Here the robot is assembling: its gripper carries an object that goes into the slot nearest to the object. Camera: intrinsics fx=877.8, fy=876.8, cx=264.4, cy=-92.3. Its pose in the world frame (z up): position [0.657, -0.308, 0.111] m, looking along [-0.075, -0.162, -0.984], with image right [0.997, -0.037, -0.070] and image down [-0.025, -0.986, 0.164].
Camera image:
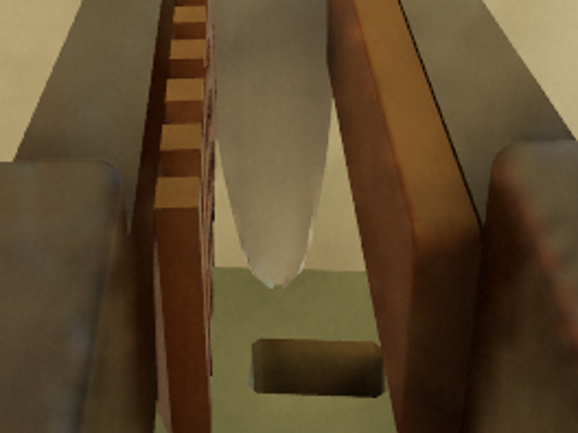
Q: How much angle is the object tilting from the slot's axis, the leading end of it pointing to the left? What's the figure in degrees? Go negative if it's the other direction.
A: 0
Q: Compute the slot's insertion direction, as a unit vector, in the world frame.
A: [-0.03, -0.97, -0.23]
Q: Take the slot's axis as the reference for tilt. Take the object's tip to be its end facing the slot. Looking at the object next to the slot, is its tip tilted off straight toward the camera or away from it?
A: Its tip is tilted off toward the camera.
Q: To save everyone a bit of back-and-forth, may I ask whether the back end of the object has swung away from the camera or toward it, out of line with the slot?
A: Away
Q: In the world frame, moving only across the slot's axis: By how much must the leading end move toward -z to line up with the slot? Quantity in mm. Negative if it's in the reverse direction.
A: 5
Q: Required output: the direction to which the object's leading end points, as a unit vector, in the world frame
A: [-0.02, -0.99, -0.14]
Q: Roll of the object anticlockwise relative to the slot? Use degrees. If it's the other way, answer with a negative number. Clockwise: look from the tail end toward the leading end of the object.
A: 8
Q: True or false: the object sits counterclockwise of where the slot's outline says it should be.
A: True.
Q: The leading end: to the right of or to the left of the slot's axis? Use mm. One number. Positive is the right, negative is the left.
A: -4
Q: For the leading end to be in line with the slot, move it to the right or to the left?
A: right
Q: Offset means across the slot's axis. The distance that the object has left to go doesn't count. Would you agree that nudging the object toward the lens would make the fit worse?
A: Yes
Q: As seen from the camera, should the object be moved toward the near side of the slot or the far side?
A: far
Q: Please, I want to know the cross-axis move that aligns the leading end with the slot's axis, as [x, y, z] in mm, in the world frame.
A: [3.8, 1.1, -5.2]
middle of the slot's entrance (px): (317, 366)
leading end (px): (276, 278)
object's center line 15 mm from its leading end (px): (272, 142)
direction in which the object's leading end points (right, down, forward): [0.03, 0.95, 0.30]
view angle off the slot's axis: 40°
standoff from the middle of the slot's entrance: 18 mm
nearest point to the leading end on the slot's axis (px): (316, 239)
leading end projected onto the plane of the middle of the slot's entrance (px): (280, 409)
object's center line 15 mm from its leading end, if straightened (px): (273, 151)
